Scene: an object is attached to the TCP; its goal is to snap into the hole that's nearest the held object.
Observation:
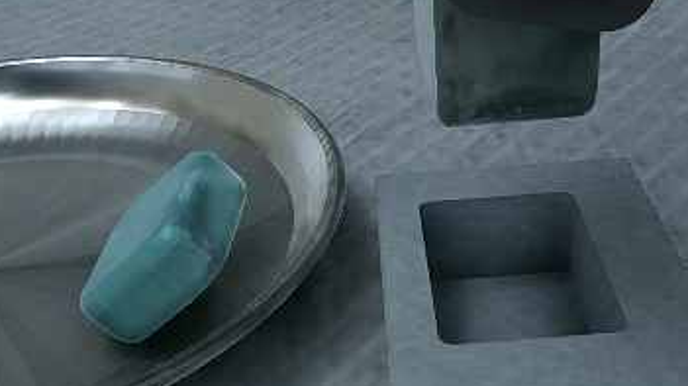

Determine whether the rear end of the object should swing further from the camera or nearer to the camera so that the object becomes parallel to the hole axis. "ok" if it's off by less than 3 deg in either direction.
ok
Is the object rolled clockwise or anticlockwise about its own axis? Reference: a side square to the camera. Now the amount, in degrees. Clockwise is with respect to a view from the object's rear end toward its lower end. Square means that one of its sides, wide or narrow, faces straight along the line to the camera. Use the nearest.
Anticlockwise, 9 deg
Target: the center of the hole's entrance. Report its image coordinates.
x=513, y=259
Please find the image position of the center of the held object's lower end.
x=498, y=82
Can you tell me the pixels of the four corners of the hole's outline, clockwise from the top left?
x=417, y=202, x=571, y=190, x=631, y=331, x=439, y=345
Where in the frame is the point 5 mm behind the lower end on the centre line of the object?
x=497, y=44
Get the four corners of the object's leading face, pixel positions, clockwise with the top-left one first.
x=415, y=49, x=546, y=38, x=597, y=122, x=439, y=136
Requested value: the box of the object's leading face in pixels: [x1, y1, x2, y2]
[415, 38, 597, 136]
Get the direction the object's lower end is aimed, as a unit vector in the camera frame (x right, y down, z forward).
[0.06, 0.84, 0.53]
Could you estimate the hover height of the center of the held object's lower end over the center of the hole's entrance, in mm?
27 mm
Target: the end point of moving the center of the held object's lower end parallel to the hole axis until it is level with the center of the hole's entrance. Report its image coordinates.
x=497, y=258
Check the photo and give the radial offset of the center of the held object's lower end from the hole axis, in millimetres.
2 mm
